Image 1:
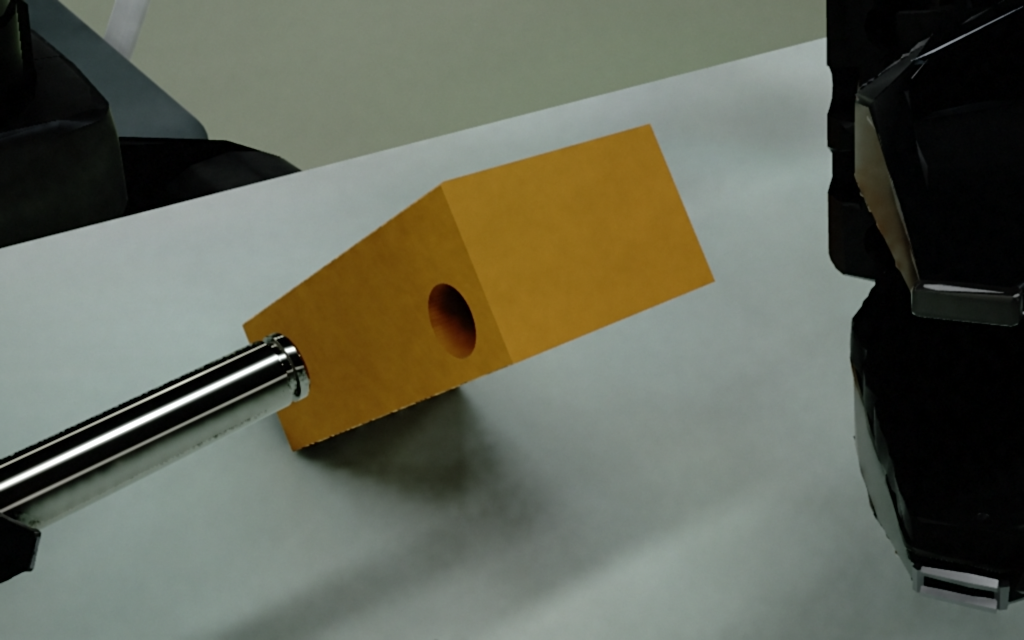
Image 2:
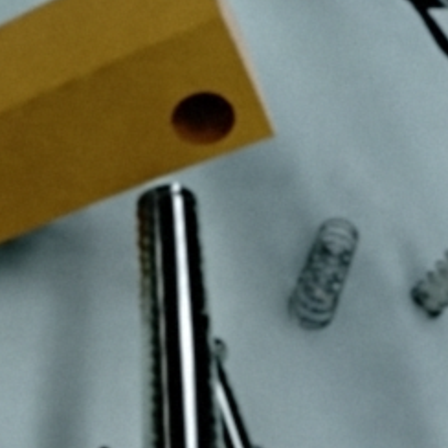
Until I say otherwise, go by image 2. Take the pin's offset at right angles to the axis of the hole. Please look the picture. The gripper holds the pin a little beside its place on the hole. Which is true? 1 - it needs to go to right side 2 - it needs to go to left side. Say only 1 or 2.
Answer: 1
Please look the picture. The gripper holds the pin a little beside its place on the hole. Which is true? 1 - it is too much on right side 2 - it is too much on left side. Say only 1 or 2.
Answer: 2
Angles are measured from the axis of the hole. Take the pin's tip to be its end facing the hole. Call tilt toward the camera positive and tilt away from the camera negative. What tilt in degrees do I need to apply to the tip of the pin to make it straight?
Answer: -6°
